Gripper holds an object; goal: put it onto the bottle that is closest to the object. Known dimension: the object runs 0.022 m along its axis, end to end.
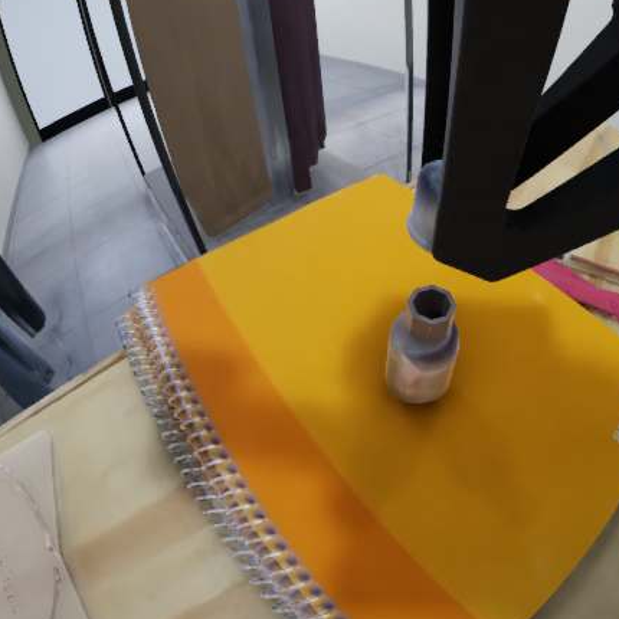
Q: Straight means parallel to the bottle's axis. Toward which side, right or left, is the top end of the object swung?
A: right
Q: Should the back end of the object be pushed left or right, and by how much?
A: Left, 5°
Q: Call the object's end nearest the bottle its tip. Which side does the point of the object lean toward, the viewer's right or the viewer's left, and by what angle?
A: The viewer's left, 5°
